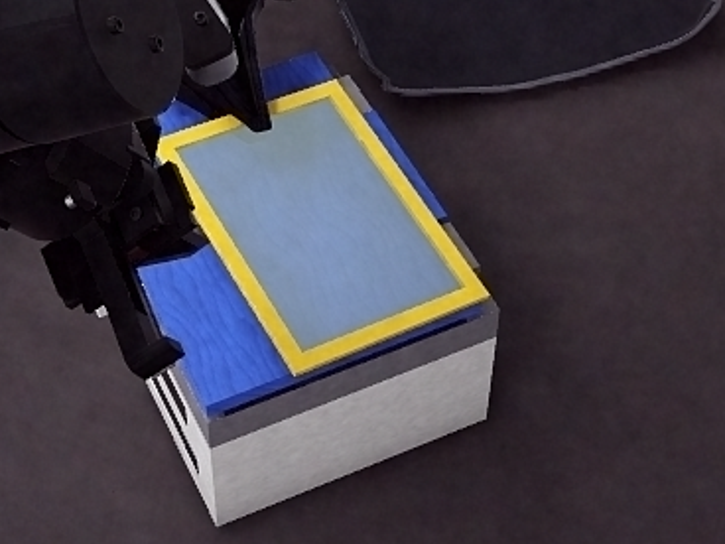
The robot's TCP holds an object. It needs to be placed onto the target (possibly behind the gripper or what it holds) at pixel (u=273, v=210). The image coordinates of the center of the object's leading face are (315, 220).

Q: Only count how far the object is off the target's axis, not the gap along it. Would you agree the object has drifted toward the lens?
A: Yes
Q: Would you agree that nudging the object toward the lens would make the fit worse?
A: Yes
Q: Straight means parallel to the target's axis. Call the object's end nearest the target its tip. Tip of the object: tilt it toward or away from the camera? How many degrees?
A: Toward, 3°
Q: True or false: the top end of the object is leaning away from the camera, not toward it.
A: False
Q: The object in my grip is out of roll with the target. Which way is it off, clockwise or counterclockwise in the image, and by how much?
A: Counterclockwise, by 5°.
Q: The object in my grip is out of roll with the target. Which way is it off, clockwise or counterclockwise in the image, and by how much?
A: Counterclockwise, by 5°.
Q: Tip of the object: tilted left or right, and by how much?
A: Left by 11°
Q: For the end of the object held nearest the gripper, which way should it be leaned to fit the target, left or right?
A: left
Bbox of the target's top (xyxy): [67, 44, 501, 407]
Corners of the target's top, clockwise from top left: (67, 135), (330, 44), (501, 292), (205, 407)
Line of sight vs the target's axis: 39°
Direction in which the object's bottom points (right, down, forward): [-0.11, 0.62, 0.77]
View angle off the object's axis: 38°
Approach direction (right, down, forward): [0.08, 0.67, 0.74]
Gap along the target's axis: 18 mm
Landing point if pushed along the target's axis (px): (315, 243)
